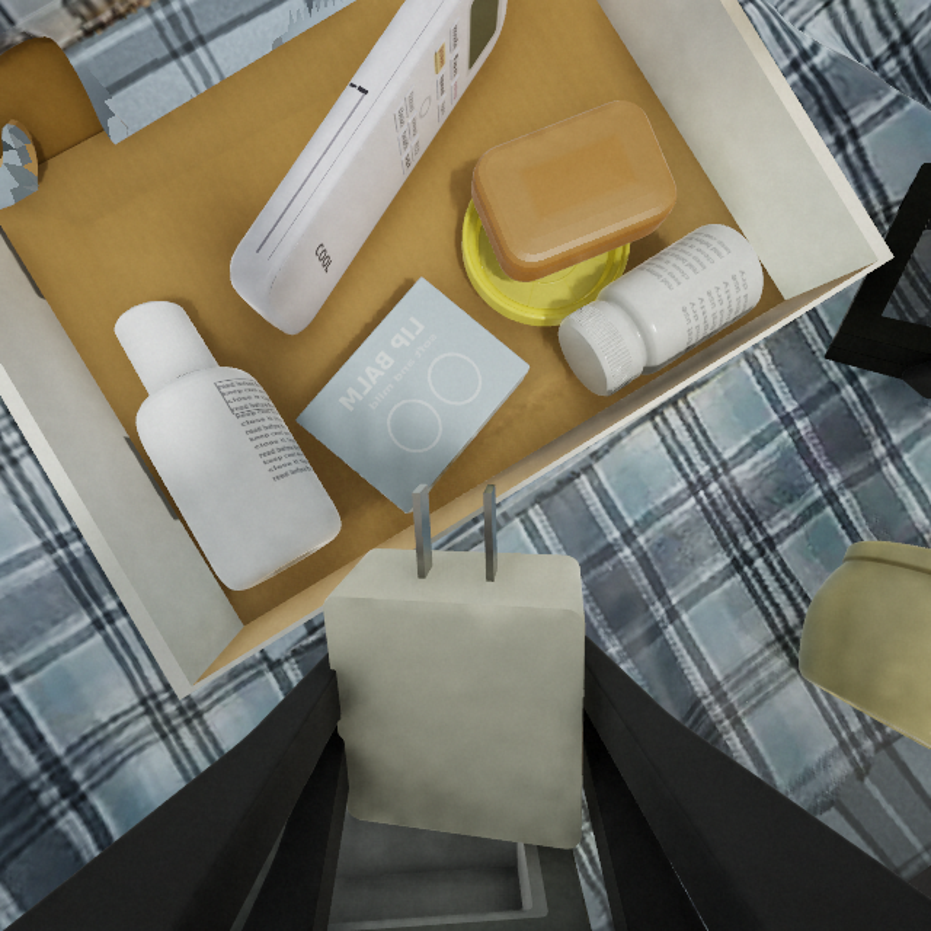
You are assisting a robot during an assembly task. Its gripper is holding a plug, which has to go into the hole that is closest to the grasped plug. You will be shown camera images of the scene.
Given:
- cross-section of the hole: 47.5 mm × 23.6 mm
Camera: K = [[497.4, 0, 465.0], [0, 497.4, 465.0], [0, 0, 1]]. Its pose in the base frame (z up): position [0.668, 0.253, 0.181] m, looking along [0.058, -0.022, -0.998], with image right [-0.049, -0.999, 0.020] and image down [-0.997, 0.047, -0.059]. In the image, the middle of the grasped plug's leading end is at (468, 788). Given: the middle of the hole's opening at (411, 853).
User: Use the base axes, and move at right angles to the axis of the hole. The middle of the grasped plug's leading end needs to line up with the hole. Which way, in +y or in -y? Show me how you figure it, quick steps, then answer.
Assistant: Move right ≈ -12.9 mm, along [0.03, -1.00, -0.08]
Move away from the camera ≈ -2.3 mm, along [0.34, 0.08, -0.94]
y: -12.9 × -1.0 + -2.3 × 0.08 = 12.7 mm
Answer: +y
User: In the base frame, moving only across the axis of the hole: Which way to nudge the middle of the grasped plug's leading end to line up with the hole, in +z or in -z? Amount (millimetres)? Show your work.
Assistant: Move right ≈ -12.9 mm, along [0.03, -1.00, -0.08]
Move away from the camera ≈ -2.3 mm, along [0.34, 0.08, -0.94]
z: -12.9 × -0.08 + -2.3 × -0.94 = 3.2 mm
Answer: +z, 3.2 mm
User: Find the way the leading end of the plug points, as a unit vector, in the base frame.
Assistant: [-0.96, 0.00, -0.29]
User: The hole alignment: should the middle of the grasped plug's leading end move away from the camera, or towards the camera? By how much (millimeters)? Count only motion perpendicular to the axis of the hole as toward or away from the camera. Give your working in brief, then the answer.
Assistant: Leading end at (468, 788), hole at (411, 853)
Gap along the axis ≈ 13.0 mm
Pushed straight in, it lands at (471, 834)
Its miss has a component of 10.7 px away from the camera
Scale that way ≈ 4.68 px/mm
Offset = 10.7 / 4.68 = 2.3 mm
Answer: Towards, 2.3 mm
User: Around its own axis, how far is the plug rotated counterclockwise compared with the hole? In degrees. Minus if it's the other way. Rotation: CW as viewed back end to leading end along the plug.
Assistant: -12
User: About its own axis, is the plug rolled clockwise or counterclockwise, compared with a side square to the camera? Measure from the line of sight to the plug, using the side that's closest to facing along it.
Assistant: Clockwise
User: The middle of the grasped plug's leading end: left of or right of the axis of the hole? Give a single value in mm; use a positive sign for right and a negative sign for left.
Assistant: 12.9
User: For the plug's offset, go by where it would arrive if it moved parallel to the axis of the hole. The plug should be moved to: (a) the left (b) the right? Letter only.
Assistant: a
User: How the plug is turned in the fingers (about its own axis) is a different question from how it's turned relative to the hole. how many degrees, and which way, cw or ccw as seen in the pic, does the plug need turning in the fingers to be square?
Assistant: 11° ccw
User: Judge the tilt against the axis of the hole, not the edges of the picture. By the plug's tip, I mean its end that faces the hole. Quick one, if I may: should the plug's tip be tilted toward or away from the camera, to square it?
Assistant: Away
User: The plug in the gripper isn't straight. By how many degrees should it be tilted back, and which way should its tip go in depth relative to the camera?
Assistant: 3°, tip away from the camera
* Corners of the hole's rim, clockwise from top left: (313, 808), (516, 795), (533, 909), (280, 927)
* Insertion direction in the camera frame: [0.04, 0.96, 0.28]
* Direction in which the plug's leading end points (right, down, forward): [0.04, 0.97, 0.23]
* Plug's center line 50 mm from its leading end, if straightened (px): (458, 574)
